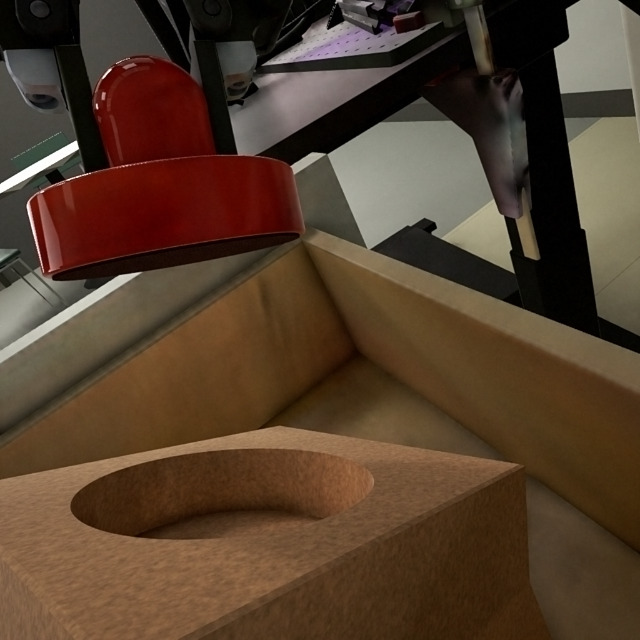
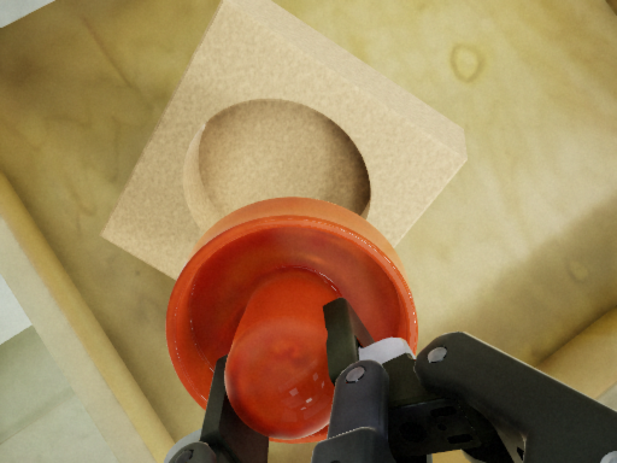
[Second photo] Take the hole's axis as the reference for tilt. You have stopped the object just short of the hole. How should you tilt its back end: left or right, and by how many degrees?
Left, 4°
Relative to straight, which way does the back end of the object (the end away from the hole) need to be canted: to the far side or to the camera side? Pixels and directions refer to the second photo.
Far side
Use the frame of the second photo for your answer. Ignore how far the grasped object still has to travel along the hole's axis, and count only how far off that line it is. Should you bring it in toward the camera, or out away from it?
In toward the camera
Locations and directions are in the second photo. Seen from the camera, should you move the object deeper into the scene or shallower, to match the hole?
Shallower
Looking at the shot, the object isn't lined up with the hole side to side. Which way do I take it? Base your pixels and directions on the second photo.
Left
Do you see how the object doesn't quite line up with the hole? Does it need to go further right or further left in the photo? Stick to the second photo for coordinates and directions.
It needs to go further left.
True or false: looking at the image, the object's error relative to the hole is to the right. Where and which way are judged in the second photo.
True
